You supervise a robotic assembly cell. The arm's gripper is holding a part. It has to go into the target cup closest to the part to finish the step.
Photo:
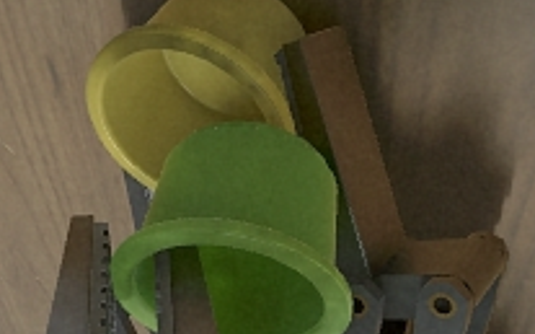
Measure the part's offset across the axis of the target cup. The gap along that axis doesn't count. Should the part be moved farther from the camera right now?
Yes
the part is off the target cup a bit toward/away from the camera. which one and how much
toward, 6 mm
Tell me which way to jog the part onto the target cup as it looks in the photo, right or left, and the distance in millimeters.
Left, 19 millimeters
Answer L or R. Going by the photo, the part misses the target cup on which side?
R
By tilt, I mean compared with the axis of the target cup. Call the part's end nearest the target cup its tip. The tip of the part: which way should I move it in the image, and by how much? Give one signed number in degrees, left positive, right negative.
-14°
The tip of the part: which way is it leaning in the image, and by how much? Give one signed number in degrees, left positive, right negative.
14°
